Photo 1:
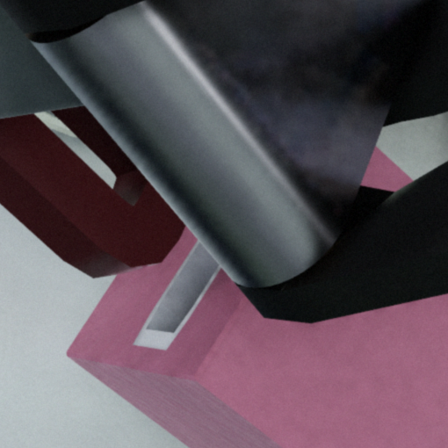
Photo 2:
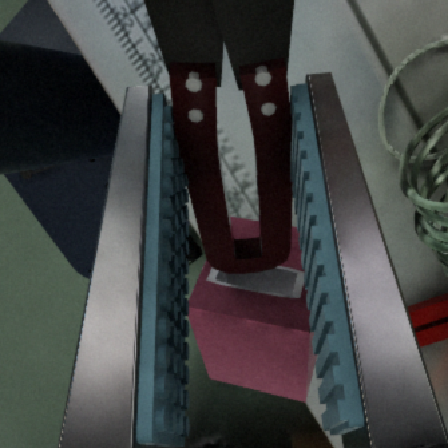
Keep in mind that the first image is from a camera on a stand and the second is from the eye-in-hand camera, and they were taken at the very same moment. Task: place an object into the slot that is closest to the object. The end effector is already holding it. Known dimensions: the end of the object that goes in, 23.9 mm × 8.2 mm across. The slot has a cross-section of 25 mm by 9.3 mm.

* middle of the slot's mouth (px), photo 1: [209, 253]
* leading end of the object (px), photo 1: [166, 231]
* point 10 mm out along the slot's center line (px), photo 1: [154, 208]
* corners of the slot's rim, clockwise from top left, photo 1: [240, 179], [275, 177], [175, 333], [143, 328]
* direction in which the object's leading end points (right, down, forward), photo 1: [0.64, 0.61, 0.46]
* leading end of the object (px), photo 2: [249, 263]
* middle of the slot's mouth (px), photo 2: [256, 276]
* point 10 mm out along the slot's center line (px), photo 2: [254, 256]
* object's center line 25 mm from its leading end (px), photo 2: [244, 212]
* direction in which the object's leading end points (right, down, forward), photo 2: [0.03, 0.57, 0.82]
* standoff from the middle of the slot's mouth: 6.9 mm
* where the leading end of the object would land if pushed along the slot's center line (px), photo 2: [251, 276]
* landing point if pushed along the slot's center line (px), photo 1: [204, 262]
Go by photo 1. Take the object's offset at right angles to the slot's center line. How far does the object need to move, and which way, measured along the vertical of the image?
1.4 mm toward the top
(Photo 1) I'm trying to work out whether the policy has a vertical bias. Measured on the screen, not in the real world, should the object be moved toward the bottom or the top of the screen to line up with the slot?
Top
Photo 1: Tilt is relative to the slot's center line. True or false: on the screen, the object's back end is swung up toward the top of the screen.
True
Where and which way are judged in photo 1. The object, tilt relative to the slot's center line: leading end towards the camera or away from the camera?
away
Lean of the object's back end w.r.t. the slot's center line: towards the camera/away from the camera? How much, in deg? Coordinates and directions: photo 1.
5 degrees towards
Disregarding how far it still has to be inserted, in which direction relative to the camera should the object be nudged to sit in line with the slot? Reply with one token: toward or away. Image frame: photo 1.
away
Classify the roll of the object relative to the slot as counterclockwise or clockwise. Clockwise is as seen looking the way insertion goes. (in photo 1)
counterclockwise
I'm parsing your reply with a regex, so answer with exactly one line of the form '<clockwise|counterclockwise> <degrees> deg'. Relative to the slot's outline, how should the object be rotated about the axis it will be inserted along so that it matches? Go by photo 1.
clockwise 20 deg
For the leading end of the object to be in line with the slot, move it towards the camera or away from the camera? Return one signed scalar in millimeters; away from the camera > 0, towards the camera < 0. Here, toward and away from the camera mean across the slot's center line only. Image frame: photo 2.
-0.3
